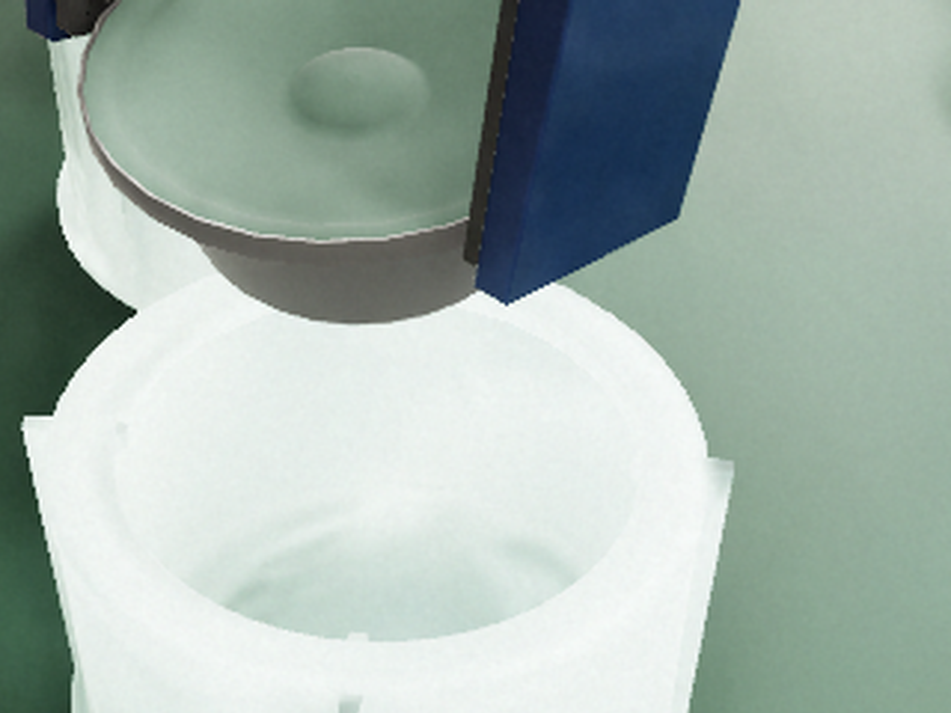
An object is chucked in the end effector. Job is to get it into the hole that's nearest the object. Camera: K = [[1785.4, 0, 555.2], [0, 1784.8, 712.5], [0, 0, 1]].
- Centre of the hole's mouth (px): (380, 441)
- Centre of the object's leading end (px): (370, 222)
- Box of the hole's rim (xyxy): [113, 279, 640, 635]
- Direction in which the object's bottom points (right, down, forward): [0.00, 0.56, 0.83]
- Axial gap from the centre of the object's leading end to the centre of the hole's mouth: 4 mm
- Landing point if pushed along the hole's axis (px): (370, 255)

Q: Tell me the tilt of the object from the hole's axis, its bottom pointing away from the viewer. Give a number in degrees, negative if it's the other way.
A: 5

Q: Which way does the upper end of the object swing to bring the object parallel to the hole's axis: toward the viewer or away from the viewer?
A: Away

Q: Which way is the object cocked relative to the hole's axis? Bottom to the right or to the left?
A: Right

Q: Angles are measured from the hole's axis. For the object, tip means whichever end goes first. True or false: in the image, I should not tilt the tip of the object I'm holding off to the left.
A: False

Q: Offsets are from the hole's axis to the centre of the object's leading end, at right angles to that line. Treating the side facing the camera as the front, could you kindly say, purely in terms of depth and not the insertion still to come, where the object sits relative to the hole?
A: Behind it
